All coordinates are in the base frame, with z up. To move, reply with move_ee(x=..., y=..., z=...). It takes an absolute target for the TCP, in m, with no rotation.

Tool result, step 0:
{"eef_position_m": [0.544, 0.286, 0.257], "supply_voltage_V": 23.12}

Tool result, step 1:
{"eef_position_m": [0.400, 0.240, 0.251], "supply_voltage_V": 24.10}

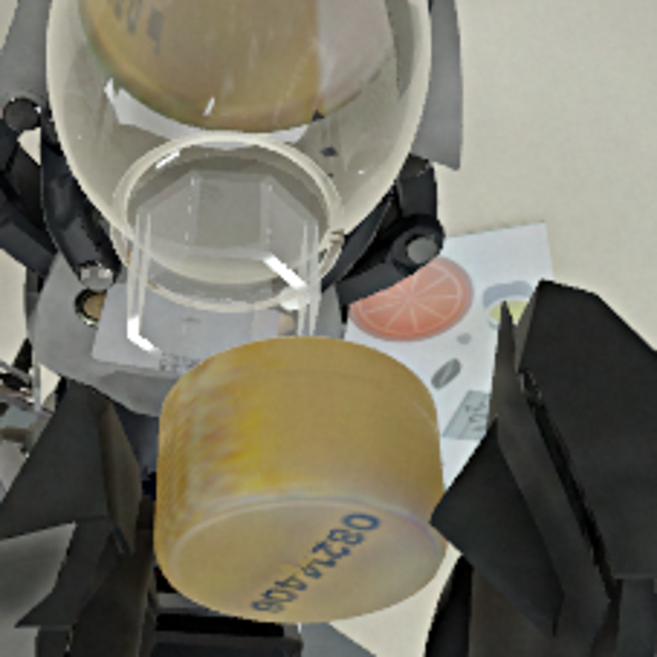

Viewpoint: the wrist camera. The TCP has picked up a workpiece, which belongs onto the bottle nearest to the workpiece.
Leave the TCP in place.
move_ee(x=0.400, y=0.240, z=0.251)
